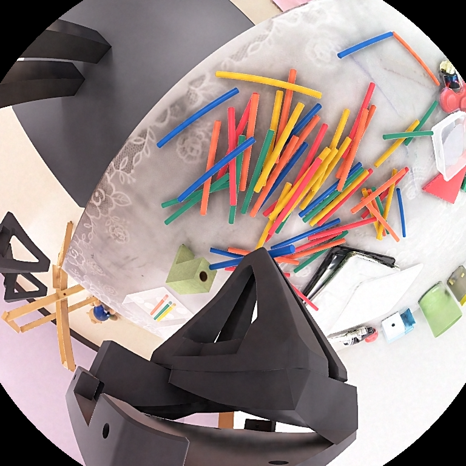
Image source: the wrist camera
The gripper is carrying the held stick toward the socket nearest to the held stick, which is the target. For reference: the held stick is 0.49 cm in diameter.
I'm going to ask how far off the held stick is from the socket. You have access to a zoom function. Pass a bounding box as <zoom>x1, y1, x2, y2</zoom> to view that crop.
<zoom>170, 220, 270, 320</zoom>
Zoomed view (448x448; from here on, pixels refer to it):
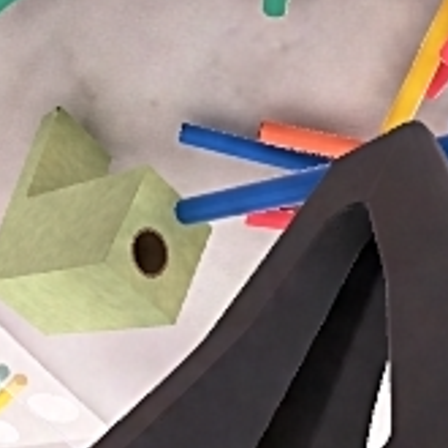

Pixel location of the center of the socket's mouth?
(150, 252)

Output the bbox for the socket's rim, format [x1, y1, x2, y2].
[133, 230, 166, 274]

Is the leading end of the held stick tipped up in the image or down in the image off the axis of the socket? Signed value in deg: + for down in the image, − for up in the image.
-1

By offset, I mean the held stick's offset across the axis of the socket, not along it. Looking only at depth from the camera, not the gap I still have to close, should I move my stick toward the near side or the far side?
Toward the near side.

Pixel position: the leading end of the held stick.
(184, 212)

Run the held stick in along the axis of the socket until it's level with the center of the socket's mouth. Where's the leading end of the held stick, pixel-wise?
(182, 212)

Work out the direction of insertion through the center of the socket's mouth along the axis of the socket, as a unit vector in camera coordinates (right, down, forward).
[-0.78, 0.27, 0.57]

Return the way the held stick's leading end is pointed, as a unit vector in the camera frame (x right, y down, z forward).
[-0.64, 0.26, 0.72]

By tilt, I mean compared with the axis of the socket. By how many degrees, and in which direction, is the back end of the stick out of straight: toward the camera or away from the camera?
12°, toward the camera

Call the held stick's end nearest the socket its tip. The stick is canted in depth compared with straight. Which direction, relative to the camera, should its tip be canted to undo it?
Toward the camera

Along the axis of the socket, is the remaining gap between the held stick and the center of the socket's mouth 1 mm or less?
Yes

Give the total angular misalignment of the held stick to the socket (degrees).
12
